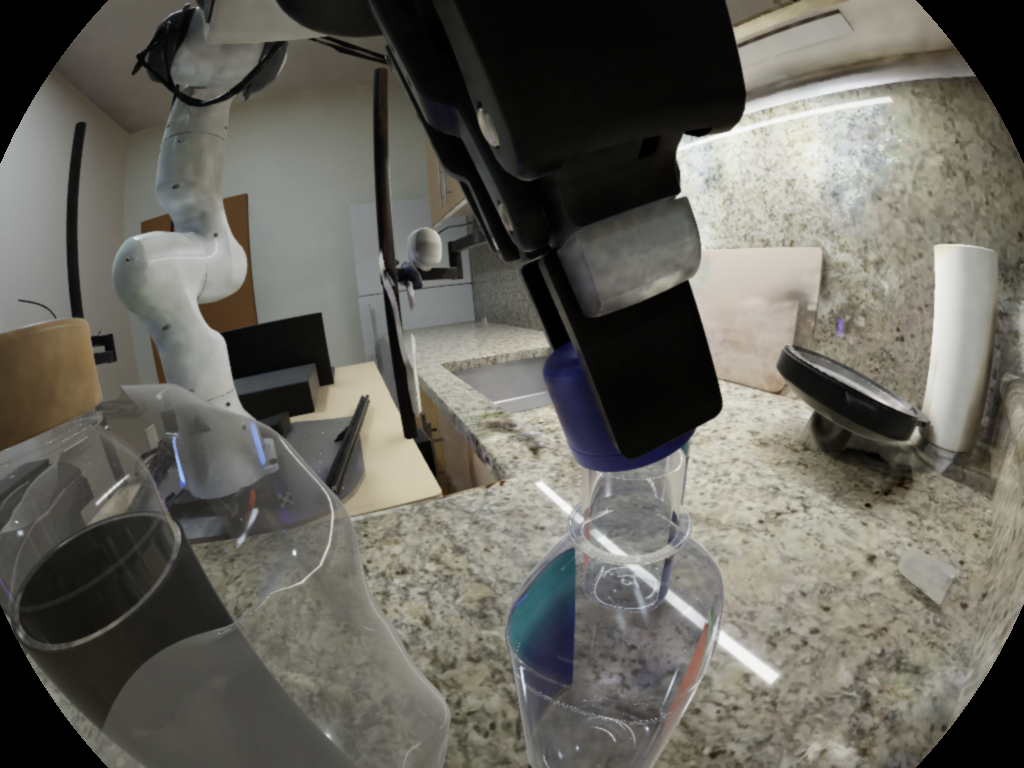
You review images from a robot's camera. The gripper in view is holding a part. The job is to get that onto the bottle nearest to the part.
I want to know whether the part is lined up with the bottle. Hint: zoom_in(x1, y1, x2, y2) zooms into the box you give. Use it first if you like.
zoom_in(520, 320, 710, 510)
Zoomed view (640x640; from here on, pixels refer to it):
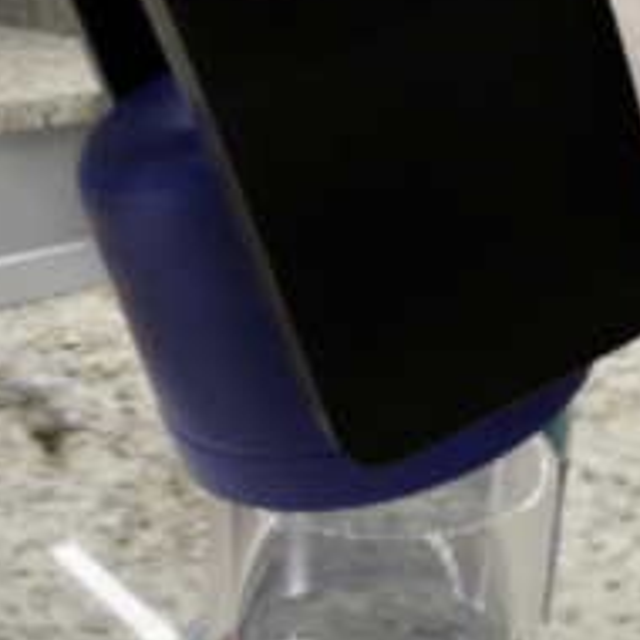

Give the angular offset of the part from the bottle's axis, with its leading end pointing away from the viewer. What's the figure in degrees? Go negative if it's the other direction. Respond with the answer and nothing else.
7

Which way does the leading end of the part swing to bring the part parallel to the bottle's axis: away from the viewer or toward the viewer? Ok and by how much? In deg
7° toward

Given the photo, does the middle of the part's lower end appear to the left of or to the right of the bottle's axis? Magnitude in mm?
0.1 mm left
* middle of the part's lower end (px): (384, 377)
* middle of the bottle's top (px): (383, 457)
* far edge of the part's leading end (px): (380, 283)
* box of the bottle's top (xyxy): [207, 388, 557, 545]
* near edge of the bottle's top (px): (379, 547)
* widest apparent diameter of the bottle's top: 350 px
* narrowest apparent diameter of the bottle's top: 157 px
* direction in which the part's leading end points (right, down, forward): [0.38, 0.89, 0.26]
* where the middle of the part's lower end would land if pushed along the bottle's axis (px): (382, 457)
